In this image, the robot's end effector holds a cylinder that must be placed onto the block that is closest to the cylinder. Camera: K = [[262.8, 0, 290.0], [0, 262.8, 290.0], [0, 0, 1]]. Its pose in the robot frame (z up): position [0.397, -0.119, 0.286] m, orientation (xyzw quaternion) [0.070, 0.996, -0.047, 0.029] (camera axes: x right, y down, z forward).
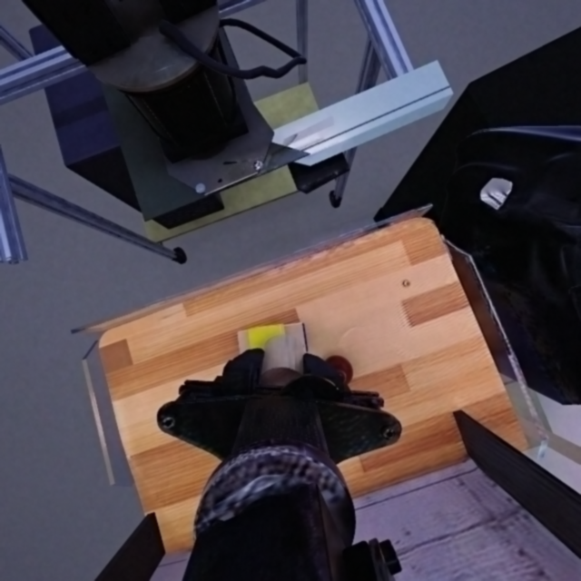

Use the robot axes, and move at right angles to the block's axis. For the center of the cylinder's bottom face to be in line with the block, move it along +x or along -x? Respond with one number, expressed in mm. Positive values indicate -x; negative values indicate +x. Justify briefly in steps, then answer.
Move right ≈ -16.2 mm, along [-0.99, 0.14, 0.00]
Move toward the bottom of the picture ≈ -0.6 mm, along [0.14, 0.99, 0.00]
x: -16.2 × -0.99 + -0.6 × 0.14 = 16.0 mm
=> -16.0

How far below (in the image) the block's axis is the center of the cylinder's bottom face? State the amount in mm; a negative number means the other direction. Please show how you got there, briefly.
Leading end at (283, 350), block at (266, 345)
Gap along the axis ≈ 23.5 mm
Pushed straight on, it lands at (286, 346)
Its miss has a component of 0.7 px toward the bottom of the picture
Scale that way ≈ 1.27 px/mm
Offset = 0.7 / 1.27 = 0.6 mm
=> 0.6

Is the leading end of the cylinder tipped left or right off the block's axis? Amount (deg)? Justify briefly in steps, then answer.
Leading end at (283, 350)
30 mm back along its center line: (281, 384)
If it were straight, that would be at (278, 356)
The difference has a component of 1.9 px right
At about 1.65 px/mm, that's 1.9 / 1.65 = 1.2 mm
Its back end leans asin(1.2 / 30) = 2° that way, so its leading end points left
=> Left, 2°

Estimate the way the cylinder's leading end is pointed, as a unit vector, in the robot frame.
[-0.04, -0.57, -0.82]

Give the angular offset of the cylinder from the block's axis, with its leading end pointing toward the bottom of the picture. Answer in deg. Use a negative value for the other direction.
-35

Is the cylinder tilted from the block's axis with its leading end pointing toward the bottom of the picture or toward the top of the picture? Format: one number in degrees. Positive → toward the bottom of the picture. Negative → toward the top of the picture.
-35

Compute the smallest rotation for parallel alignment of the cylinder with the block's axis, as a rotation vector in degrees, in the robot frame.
[35, -2, 0]

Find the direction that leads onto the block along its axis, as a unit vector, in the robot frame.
[0.00, 0.00, -1.00]
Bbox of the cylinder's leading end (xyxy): [262, 333, 304, 365]
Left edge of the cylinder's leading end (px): (262, 350)
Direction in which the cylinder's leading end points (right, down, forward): [0.01, -0.50, 0.87]
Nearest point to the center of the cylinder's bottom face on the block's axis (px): (260, 349)
